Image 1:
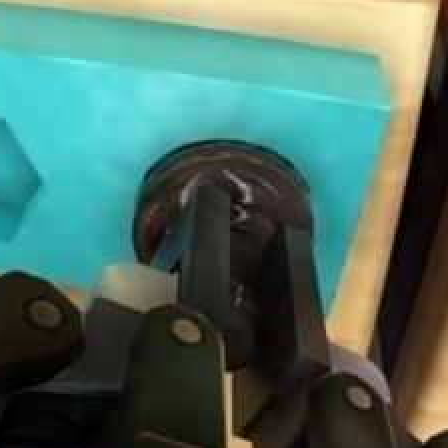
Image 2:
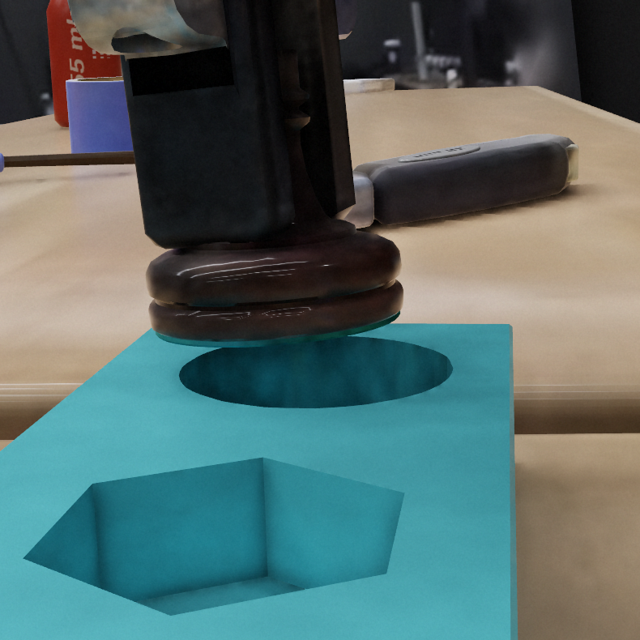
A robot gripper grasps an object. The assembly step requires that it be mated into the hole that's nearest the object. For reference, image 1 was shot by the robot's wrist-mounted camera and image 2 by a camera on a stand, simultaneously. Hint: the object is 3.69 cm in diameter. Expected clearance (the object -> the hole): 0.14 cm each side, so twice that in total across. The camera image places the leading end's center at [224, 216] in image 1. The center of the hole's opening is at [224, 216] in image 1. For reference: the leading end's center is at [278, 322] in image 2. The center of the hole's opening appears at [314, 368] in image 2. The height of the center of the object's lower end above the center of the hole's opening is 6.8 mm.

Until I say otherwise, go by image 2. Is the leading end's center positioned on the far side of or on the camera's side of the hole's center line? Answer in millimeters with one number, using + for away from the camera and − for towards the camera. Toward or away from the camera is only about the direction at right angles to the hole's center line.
0.6
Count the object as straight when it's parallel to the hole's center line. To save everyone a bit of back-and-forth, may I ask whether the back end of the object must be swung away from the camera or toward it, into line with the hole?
Toward
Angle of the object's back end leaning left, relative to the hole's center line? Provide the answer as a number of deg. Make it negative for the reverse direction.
3
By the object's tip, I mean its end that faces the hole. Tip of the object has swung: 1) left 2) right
2
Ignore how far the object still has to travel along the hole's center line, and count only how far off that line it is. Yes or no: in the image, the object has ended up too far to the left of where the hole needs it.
Yes
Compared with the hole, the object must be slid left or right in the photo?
Right
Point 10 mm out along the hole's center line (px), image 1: [221, 245]
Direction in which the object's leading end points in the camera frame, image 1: [-0.03, -0.54, 0.84]
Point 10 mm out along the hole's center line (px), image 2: [312, 300]
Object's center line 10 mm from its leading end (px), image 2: [272, 254]
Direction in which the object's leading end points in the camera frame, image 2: [0.08, 0.98, 0.18]
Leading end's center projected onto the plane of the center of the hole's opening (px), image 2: [279, 368]
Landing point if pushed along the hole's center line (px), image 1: [225, 197]
